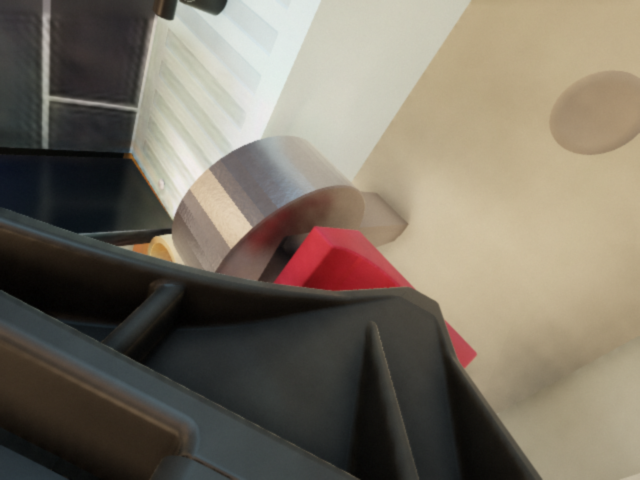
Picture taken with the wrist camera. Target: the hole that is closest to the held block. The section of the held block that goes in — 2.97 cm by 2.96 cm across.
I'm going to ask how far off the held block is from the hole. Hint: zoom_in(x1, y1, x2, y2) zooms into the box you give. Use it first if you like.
zoom_in(230, 140, 400, 310)
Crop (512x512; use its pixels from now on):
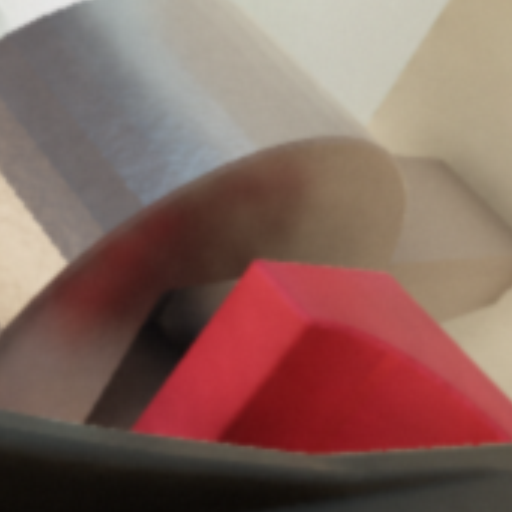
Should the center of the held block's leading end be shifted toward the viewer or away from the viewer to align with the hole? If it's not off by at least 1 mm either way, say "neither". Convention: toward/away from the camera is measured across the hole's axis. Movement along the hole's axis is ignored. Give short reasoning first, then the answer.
Leading end at (259, 351), hole at (195, 356)
Gap along the axis ≈ 8.8 mm
Pushed straight in, it lands at (219, 302)
Its miss has a component of 27.8 px toward the viewer
Scale that way ≈ 3.06 px/mm
Offset = 27.8 / 3.06 = 9.1 mm
Answer: Away
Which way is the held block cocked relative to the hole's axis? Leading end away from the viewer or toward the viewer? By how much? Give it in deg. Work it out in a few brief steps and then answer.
Leading end at (259, 351)
10 mm back along its center line: (306, 408)
If it were straight, that would be at (307, 409)
The difference has a component of 1.6 px toward the viewer
At about 2.44 px/mm, that's 1.6 / 2.44 = 0.7 mm
Its rear end leans asin(0.7 / 10) = 4° that way, so its leading end points away from the viewer
Answer: Away, 4°
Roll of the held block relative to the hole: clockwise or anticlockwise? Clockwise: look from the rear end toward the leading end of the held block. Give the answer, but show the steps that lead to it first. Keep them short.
Across its leading end, its midline runs from (197, 431) to (326, 263)
Matched to the hole, that would run from (209, 429) to (315, 263)
So it's rolled about 9° clockwise
Answer: Clockwise
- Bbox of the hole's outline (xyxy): [67, 266, 318, 450]
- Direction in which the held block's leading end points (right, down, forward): [-0.58, -0.68, 0.45]
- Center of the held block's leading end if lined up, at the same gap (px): (233, 403)
